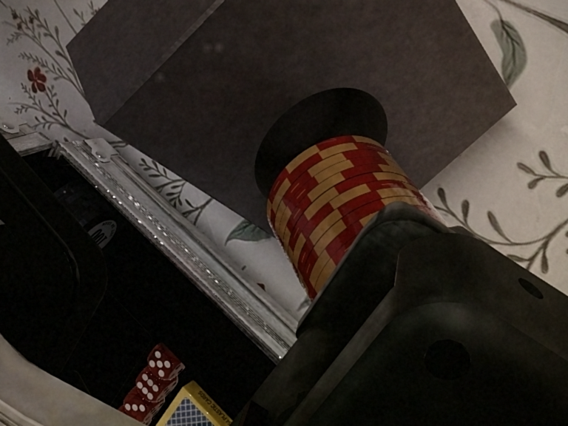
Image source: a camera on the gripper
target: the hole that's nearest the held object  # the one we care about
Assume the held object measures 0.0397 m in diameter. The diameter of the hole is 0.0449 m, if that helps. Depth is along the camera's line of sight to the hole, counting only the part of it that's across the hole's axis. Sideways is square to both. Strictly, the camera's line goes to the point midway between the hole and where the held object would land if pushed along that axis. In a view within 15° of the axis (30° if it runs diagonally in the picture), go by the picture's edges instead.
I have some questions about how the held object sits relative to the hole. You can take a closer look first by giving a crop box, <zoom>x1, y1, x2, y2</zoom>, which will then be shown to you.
<zoom>180, 0, 490, 310</zoom>
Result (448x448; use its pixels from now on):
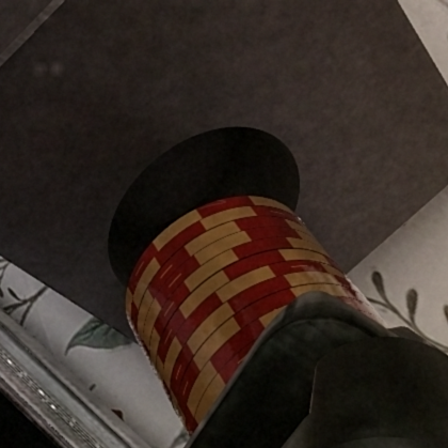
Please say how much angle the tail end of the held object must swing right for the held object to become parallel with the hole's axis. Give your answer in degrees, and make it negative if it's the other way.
+2
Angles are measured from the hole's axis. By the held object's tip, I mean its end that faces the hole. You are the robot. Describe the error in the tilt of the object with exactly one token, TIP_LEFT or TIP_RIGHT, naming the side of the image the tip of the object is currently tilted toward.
TIP_RIGHT
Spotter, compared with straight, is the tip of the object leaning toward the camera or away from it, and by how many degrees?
Away from the camera, 4°
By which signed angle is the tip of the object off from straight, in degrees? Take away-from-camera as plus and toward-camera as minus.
+4°
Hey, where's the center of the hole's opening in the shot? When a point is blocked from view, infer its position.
(206, 220)
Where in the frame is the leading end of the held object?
(219, 280)
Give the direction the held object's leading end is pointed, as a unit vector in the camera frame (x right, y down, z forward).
[-0.35, -0.62, 0.70]
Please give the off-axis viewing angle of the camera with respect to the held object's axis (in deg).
46
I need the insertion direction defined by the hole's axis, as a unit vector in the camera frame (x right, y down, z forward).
[-0.41, -0.64, 0.65]
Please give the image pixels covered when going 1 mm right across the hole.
4.8
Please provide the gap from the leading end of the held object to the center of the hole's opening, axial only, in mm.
17.1
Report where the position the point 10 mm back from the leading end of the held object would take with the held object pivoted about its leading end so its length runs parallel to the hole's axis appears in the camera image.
(242, 313)
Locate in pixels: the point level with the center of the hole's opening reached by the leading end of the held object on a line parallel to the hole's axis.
(182, 229)
